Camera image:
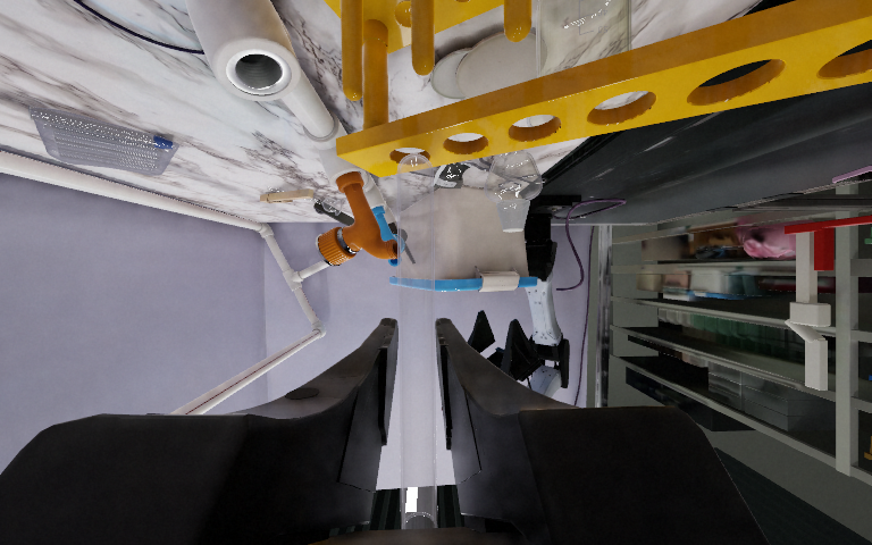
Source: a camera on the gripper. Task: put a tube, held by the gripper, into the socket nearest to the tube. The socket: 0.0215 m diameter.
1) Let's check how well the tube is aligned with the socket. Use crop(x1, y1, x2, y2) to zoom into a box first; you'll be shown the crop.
crop(340, 120, 500, 280)
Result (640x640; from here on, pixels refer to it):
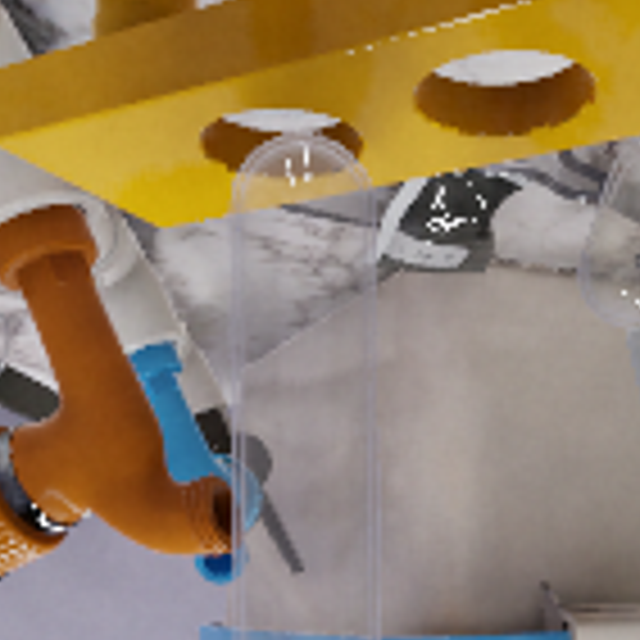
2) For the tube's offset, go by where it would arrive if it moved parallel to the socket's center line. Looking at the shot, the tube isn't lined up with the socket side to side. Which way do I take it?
Left
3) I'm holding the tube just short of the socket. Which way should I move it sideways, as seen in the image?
Left.
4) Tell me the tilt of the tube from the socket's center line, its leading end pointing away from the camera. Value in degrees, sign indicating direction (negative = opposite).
0
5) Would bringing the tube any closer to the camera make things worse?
Yes
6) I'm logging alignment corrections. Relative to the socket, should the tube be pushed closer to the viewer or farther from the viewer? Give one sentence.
It should be pushed farther from the viewer.
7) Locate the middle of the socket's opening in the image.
(282, 146)
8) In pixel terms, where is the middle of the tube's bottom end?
(302, 139)
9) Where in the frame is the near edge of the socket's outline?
(281, 109)
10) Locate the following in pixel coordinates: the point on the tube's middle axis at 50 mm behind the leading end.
(306, 513)
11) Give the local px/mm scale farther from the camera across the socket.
3.1
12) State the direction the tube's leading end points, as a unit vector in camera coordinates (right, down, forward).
[-0.01, -1.00, 0.00]
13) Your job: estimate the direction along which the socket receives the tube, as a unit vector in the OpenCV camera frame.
[-0.01, -1.00, -0.01]
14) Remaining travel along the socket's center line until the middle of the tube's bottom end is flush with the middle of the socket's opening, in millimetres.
0.4 mm
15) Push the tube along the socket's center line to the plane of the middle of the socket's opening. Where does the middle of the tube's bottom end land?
(302, 136)
